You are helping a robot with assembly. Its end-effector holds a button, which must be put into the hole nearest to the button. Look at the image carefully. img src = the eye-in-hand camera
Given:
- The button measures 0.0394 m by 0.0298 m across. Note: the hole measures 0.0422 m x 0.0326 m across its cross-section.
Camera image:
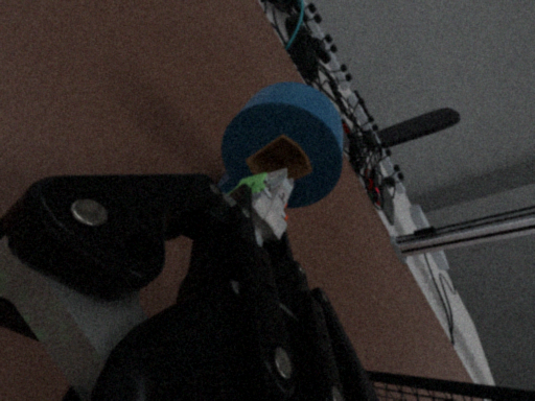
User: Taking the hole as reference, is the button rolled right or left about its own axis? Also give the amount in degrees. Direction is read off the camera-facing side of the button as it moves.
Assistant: 9° right
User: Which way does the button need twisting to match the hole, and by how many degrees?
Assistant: Counterclockwise, 9°
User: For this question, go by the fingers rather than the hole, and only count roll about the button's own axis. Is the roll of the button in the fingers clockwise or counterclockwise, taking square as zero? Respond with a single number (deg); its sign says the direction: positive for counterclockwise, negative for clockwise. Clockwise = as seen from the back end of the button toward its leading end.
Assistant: -7
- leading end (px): [272, 177]
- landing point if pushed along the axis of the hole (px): [274, 171]
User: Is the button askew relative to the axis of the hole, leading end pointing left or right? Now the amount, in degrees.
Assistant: 5° right
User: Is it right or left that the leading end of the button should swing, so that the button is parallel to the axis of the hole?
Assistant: left
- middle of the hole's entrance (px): [278, 165]
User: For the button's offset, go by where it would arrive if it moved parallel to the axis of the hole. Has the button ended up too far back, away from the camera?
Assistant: Yes
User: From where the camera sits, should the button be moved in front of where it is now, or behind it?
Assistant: in front
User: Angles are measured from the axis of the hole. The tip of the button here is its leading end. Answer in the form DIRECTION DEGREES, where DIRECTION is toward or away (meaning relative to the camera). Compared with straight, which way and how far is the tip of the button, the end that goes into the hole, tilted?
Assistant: toward 6
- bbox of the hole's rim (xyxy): [248, 137, 309, 188]
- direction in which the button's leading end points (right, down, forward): [0.36, -0.70, 0.61]
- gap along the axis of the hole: 8.6 mm
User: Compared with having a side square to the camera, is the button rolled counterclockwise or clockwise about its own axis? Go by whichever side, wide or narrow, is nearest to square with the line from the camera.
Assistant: clockwise
